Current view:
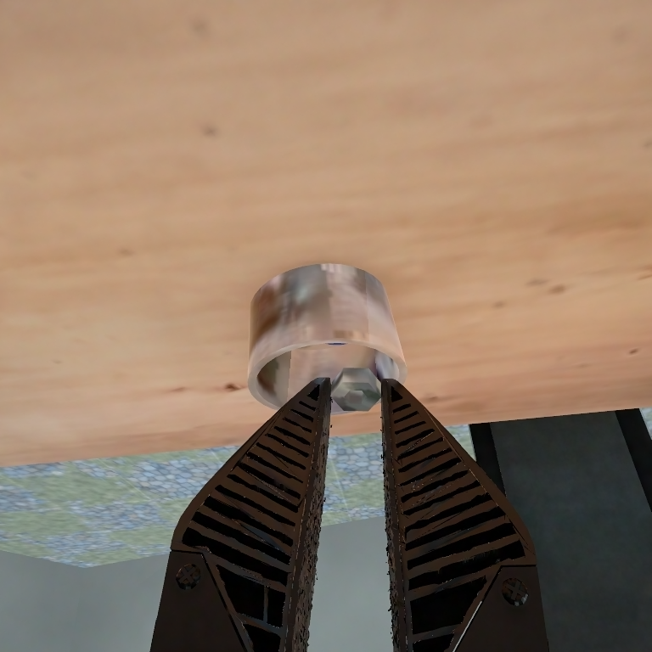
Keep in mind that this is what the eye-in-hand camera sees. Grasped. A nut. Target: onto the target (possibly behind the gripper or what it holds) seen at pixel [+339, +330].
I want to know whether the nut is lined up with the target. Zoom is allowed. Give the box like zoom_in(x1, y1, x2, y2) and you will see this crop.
zoom_in(270, 280, 430, 440)
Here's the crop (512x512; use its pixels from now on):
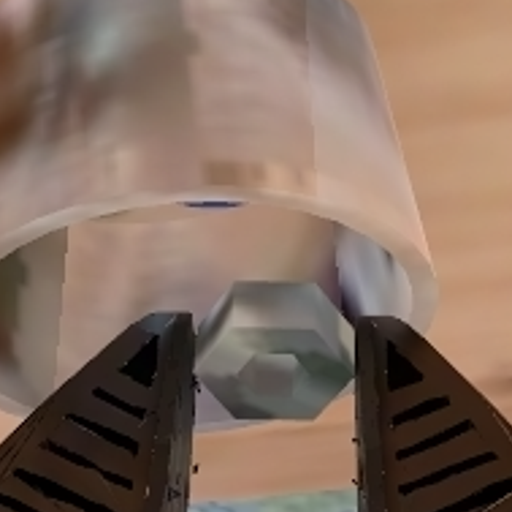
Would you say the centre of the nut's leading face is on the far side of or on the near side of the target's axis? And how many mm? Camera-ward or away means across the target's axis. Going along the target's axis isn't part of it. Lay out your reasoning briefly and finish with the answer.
Leading end at [275, 328], target at [221, 161]
Gap along the axis ≈ 17.2 mm
Pushed straight on, it lands at [259, 155]
Its miss has a component of 2.4 px to the near side
Scale that way ≈ 6.28 px/mm
Offset = 2.4 / 6.28 = 0.4 mm
=> near side, 0.4 mm
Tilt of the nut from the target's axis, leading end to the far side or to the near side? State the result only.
far side
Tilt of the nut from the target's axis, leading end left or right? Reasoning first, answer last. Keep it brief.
Leading end at [275, 328]
10 mm back along its center line: [272, 424]
If it were straight, that would be at [285, 440]
The difference has a component of 12.1 px left
At about 12.64 px/mm, that's 12.1 / 12.64 = 1.0 mm
Its rear end leans asin(1.0 / 10) = 6° that way, so its leading end points right
=> right
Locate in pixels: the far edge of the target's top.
[226, 209]
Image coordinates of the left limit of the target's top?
[131, 168]
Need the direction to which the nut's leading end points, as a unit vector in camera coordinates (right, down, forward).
[0.07, -0.67, 0.74]
